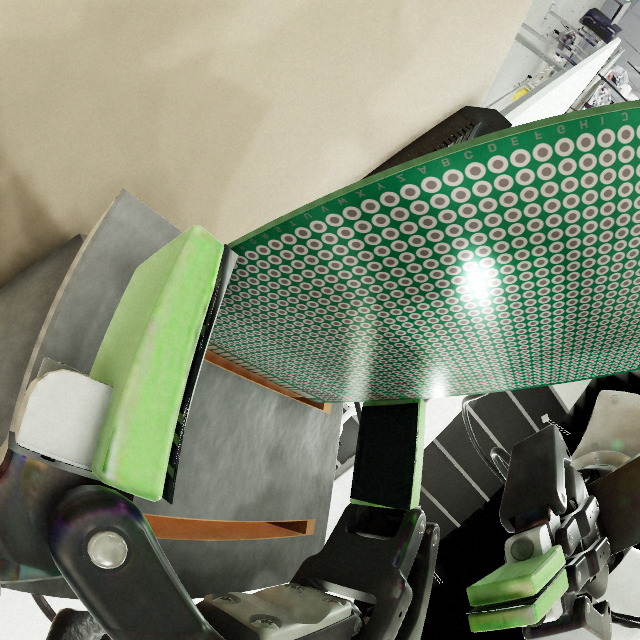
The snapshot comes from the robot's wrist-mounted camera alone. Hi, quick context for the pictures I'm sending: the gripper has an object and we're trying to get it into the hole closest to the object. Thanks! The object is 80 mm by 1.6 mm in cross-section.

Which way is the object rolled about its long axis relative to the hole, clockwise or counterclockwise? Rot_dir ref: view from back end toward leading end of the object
Clockwise
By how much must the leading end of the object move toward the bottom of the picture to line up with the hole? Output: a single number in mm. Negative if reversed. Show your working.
Leading end at (241, 364), hole at (252, 371)
Gap along the axis ≈ 1.6 mm
Pushed straight in, it lands at (238, 364)
Its miss has a component of 7.9 px toward the top of the picture
Scale that way ≈ 3.06 px/mm
Offset = 7.9 / 3.06 = 2.6 mm
=> +2.6
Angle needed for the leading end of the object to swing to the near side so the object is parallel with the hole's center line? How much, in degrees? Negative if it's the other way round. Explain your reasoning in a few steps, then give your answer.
If it were straight, the object would be seen about 41° from end-on
It's seen about 39° from end-on
Its back end leans 41 - 39 = 2° to the near side, so its leading end points to the far side
=> +2
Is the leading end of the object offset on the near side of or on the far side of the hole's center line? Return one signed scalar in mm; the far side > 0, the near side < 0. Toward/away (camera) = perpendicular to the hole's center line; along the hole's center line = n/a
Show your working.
Leading end at (241, 364), hole at (252, 371)
Gap along the axis ≈ 1.6 mm
Pushed straight in, it lands at (238, 364)
Its miss has a component of 13.7 px to the near side
Scale that way ≈ 2.28 px/mm
Offset = 13.7 / 2.28 = 6.0 mm
=> -6.0
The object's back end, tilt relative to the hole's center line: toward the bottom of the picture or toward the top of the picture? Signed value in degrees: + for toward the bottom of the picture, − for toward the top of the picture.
0
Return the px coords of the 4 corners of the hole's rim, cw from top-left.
(145, 304), (325, 396), (323, 410), (138, 325)
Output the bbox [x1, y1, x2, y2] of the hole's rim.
[138, 304, 325, 410]
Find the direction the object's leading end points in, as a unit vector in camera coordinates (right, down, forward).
[-0.79, 0.17, 0.59]
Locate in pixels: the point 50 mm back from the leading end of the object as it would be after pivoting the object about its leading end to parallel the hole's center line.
(389, 346)
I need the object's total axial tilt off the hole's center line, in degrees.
2°
